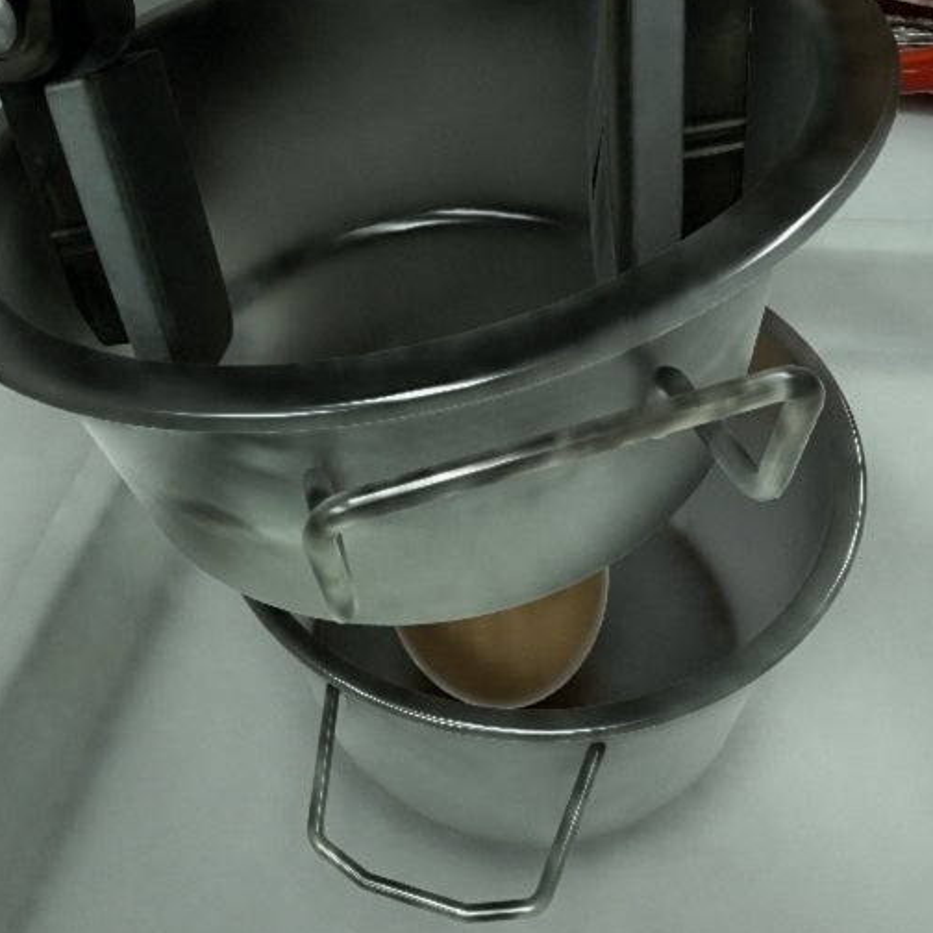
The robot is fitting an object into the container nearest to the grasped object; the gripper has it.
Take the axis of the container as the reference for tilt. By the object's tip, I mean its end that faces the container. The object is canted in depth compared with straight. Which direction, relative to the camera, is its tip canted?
Toward the camera
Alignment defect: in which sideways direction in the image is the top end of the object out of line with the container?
Left
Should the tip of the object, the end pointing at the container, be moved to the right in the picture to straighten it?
No
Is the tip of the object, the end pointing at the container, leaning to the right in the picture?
Yes
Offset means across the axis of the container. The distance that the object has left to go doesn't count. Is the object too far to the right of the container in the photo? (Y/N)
N
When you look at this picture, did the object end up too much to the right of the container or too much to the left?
left
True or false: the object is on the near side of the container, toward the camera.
False
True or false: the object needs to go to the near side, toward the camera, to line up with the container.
True
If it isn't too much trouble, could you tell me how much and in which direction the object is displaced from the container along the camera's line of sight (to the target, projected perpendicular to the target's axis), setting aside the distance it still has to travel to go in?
2 mm away from the camera
